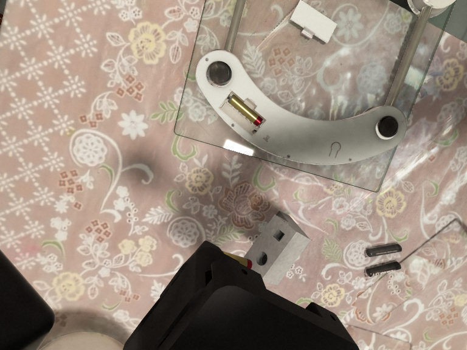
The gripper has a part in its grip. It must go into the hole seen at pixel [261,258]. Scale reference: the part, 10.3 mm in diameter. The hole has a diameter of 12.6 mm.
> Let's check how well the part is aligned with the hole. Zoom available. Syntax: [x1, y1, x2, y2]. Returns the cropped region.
[210, 210, 310, 310]
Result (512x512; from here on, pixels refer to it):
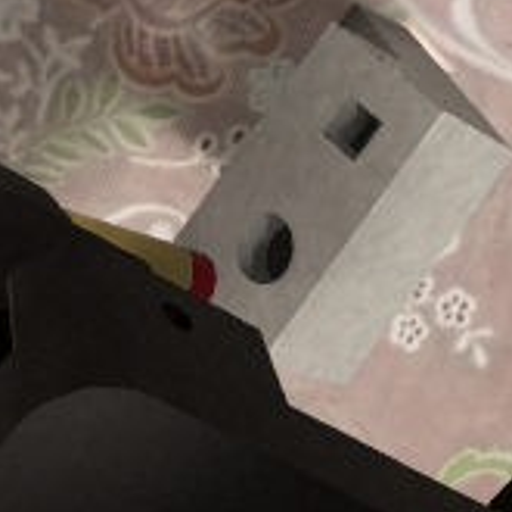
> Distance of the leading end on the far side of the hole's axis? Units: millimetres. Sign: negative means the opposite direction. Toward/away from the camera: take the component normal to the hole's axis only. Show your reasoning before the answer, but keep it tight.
Leading end at [203, 284], hole at [264, 247]
Gap along the axis ≈ 8.3 mm
Pushed straight in, it lands at [229, 291]
Its miss has a component of 24.8 px further from the camera
Scale that way ≈ 4.5 px/mm
Offset = 24.8 / 4.5 = 5.5 mm
So: 5.5
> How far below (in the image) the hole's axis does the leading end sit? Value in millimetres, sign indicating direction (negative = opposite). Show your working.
Leading end at [203, 284], hole at [264, 247]
Gap along the axis ≈ 8.3 mm
Pushed straight in, it lands at [229, 291]
Its miss has a component of 52.3 px toward the bottom of the picture
Scale that way ≈ 5.77 px/mm
Offset = 52.3 / 5.77 = 9.1 mm
So: 9.1
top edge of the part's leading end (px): [209, 257]
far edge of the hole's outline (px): [237, 240]
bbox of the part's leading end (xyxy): [184, 256, 221, 312]
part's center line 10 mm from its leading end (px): [163, 272]
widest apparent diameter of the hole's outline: 73 px
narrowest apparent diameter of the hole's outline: 57 px
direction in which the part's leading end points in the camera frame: [0.73, 0.43, 0.53]
